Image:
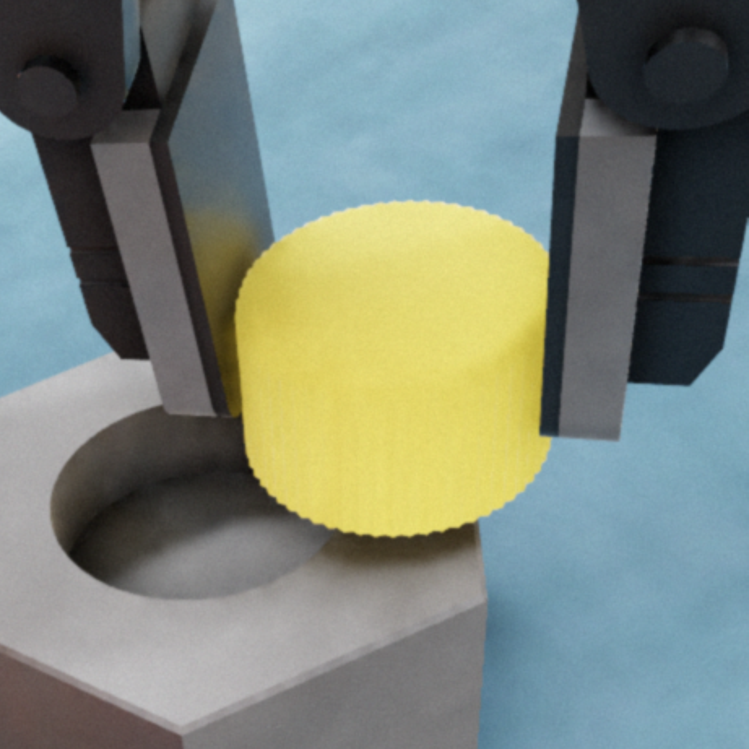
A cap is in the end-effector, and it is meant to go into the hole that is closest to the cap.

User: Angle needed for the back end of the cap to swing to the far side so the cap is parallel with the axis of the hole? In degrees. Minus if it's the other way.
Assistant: 1
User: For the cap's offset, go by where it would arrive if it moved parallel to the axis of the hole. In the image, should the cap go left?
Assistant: Yes
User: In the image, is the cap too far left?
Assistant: No
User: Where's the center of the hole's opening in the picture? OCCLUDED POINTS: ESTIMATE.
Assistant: (195, 492)
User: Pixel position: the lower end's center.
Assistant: (394, 434)
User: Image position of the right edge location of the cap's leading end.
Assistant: (550, 421)
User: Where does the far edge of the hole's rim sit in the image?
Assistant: (196, 399)
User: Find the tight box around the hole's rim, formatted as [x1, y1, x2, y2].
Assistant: [49, 399, 347, 599]
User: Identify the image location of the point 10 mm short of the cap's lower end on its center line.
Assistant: (393, 357)
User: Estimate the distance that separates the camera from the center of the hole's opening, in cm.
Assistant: 16.6 cm
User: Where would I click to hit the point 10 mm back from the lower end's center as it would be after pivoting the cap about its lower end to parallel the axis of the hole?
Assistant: (394, 356)
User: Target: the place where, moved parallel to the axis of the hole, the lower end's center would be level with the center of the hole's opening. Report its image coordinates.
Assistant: (393, 474)
